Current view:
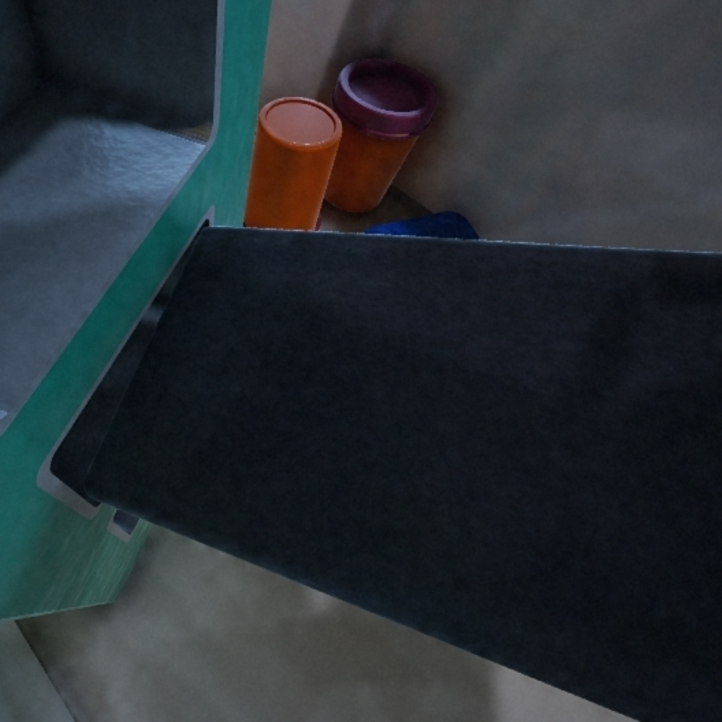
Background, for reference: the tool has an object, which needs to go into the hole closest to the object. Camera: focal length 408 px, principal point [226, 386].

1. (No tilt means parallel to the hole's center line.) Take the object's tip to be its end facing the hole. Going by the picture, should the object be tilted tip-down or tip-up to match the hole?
tip-up

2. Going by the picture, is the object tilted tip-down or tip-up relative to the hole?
tip-down

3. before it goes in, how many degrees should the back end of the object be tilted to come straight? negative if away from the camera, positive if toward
-16°

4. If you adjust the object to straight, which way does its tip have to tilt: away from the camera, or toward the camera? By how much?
Toward the camera, 16 degrees

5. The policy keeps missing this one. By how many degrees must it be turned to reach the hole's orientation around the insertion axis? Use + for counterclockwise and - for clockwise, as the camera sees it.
-8°

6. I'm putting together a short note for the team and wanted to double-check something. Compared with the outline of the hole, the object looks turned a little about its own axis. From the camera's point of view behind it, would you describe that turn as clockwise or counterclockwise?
Counterclockwise

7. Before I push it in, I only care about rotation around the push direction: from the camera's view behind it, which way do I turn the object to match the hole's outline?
Clockwise
